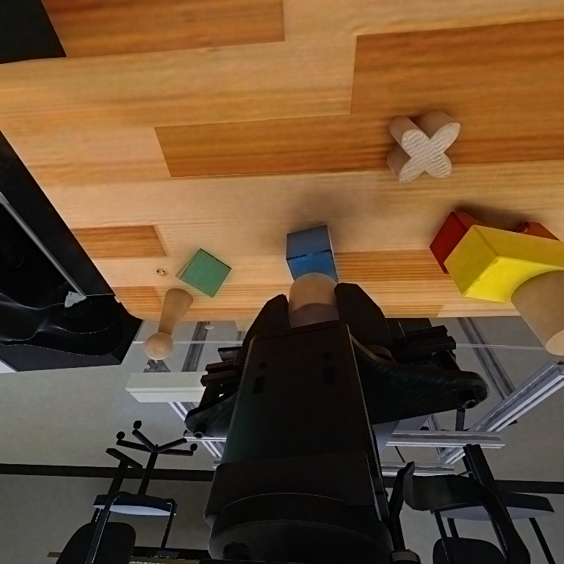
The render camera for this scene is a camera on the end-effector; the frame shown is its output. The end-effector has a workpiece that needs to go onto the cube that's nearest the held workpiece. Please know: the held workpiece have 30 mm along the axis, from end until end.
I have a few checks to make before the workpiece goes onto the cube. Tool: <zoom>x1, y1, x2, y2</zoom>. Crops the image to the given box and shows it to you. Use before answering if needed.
<zoom>220, 230, 380, 390</zoom>
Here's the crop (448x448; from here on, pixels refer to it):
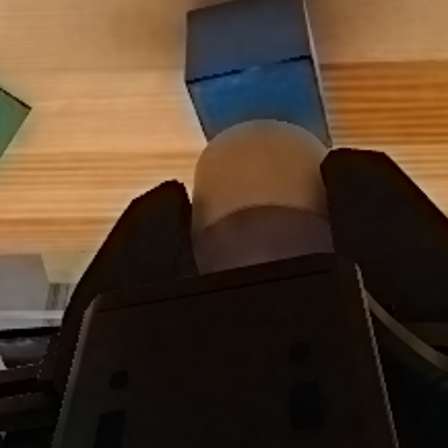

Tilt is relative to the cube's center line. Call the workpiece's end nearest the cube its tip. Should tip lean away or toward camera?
toward

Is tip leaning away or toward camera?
away

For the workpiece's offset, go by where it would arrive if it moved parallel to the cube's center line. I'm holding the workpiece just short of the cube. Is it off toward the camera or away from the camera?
It's off toward the camera.

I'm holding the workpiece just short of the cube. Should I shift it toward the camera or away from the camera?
I should shift it away from the camera.

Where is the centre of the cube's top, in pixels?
(261, 117)

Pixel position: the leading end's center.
(264, 179)

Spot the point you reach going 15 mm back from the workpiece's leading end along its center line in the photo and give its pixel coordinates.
(266, 221)

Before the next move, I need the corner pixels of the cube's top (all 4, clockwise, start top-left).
(181, 81), (312, 53), (334, 150), (217, 172)

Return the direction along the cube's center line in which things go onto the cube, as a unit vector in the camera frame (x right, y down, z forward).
[0.04, -0.70, 0.72]

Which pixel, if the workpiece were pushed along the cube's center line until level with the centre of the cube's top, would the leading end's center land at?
(259, 105)

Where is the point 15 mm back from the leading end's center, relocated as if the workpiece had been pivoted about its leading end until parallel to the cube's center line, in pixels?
(267, 235)
